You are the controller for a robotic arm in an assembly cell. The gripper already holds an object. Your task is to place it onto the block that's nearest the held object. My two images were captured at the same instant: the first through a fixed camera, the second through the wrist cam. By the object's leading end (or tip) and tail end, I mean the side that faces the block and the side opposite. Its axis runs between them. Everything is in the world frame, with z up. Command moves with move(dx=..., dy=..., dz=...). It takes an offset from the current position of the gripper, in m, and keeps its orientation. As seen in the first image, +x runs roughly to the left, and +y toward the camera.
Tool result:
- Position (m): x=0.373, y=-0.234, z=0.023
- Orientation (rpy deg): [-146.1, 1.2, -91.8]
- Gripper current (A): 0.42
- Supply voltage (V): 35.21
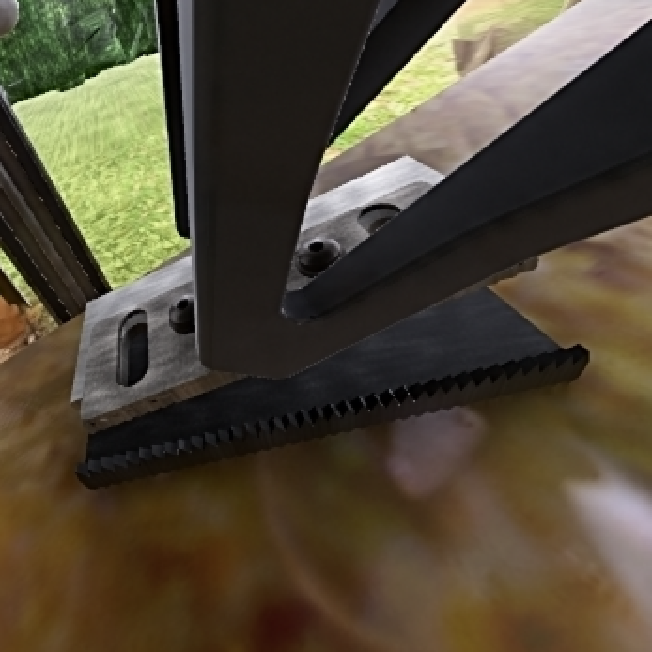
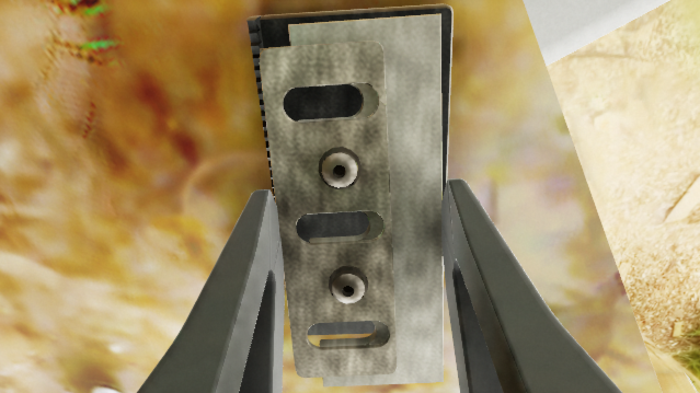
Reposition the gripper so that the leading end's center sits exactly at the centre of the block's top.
move(dx=-0.002, dy=0.000, dz=-0.014)
